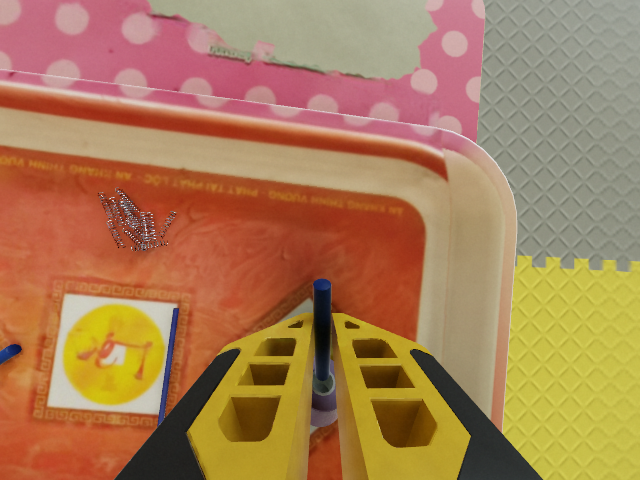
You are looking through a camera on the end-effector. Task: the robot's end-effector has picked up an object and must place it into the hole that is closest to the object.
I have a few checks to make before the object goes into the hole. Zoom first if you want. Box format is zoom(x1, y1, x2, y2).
zoom(270, 320, 370, 420)
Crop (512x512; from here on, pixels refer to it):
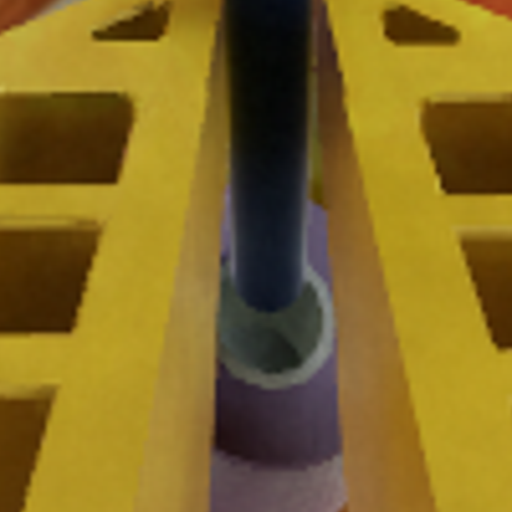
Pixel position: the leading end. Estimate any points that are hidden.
[269, 276]
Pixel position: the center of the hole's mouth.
[269, 314]
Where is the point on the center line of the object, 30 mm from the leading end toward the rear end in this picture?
[268, 56]
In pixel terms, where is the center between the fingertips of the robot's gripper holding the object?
[267, 10]
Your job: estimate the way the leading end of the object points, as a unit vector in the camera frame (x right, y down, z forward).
[0.01, 0.88, 0.48]
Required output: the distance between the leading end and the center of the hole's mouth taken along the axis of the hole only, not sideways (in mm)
2 mm
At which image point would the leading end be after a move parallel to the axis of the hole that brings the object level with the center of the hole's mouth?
[266, 286]
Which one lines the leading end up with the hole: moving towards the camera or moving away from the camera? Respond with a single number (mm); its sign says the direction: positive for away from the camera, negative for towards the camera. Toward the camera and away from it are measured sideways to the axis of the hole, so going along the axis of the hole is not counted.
-2
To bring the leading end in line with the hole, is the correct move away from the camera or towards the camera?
Towards
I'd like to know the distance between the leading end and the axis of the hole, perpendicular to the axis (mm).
2 mm
